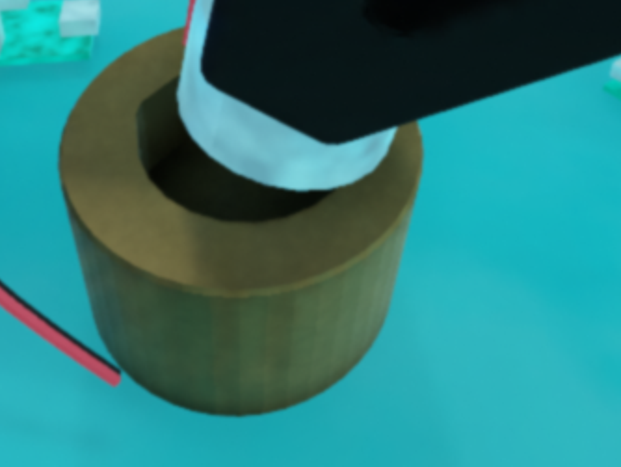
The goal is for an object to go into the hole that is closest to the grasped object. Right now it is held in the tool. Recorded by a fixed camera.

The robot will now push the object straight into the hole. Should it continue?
No. Swing the object's top 10.6 degrees left and 4.2 degrees towards the camera, pivoting on its bottom. Move the object 4 mm left. Then guide it straight in.
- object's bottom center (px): [287, 106]
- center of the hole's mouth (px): [246, 129]
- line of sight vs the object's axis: 49.5 degrees
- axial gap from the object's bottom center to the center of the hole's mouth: 3 mm
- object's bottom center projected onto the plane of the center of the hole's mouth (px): [285, 127]
